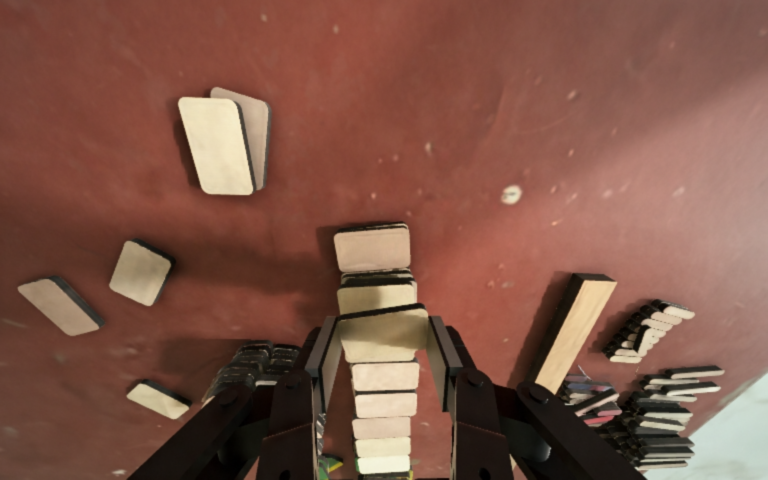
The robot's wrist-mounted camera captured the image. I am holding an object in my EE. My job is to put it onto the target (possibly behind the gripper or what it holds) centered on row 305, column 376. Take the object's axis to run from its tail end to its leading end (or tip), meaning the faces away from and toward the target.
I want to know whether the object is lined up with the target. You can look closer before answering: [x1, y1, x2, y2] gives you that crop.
[300, 240, 460, 400]
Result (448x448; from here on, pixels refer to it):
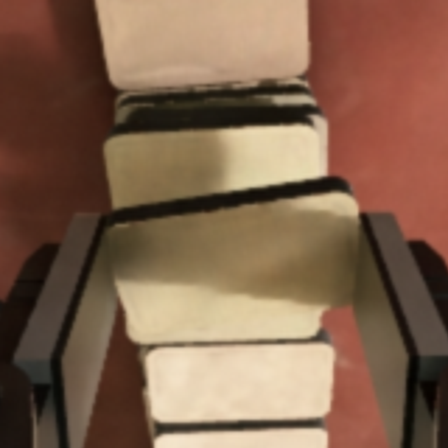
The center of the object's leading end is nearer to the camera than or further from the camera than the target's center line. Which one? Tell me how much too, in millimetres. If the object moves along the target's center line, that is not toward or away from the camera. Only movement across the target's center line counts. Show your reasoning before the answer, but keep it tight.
Leading end at (237, 248), target at (213, 182)
Gap along the axis ≈ 21.7 mm
Pushed straight on, it lands at (234, 176)
Its miss has a component of 5.7 px nearer to the camera
Scale that way ≈ 3.54 px/mm
Offset = 5.7 / 3.54 = 1.6 mm
Final answer: nearer, 1.6 mm
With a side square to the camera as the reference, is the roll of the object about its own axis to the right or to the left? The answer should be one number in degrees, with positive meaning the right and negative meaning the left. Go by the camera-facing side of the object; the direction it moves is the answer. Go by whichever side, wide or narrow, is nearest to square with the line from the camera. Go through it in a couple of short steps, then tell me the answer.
Across its leading end, its midline runs from (119, 265) to (358, 230)
Square to the camera, that would run from (115, 250) to (358, 246)
So it's rolled about 10° to the left
Final answer: -10
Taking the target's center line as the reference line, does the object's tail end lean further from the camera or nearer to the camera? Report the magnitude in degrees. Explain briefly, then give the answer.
If it were straight, the object would be seen about 45° from end-on
It's seen about 45° from end-on
Its tail end leans 45 - 45 = 0°
Final answer: 0°
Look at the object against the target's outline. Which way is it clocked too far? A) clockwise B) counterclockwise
B
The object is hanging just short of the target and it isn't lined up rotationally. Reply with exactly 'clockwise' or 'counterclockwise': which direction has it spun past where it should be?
counterclockwise
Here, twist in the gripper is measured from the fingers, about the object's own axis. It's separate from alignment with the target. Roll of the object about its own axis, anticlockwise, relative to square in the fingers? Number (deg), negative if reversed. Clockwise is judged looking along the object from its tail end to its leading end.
10
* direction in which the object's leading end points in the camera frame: [-0.01, -0.40, 0.92]
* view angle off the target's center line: 39°
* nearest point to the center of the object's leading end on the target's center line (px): (213, 254)
